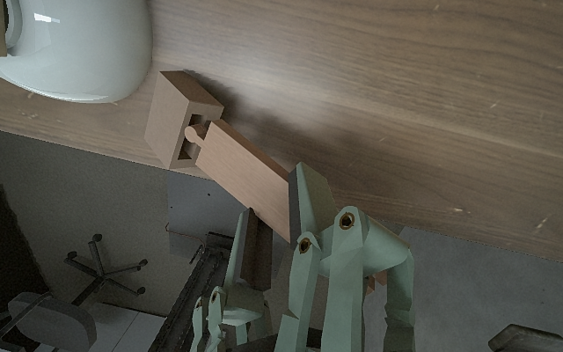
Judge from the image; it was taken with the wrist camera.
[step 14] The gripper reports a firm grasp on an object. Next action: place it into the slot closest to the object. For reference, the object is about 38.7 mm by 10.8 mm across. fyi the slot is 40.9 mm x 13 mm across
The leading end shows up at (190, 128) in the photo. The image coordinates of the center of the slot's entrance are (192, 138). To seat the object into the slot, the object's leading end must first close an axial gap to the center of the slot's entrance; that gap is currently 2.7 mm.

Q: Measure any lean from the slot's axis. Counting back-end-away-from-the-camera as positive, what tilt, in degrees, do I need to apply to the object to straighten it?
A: -16 degrees
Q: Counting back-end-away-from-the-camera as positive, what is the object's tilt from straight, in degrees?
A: 16 degrees
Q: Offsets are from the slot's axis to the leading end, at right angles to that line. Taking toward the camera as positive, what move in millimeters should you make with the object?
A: -11 mm
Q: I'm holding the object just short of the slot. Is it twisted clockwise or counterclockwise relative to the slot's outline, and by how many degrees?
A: Counterclockwise, 5 degrees.
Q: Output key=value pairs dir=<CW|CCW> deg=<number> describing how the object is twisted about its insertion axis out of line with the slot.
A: dir=CCW deg=5
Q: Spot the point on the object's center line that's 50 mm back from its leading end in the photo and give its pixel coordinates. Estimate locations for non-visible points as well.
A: (242, 171)
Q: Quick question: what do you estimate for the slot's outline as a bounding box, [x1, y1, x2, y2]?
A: [177, 113, 207, 159]
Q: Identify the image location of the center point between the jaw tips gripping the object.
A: (279, 197)
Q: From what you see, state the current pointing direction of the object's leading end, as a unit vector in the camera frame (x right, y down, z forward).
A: [-0.78, -0.62, 0.10]
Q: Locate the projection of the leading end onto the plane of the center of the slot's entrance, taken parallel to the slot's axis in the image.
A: (188, 126)
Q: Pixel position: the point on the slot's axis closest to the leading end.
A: (193, 140)
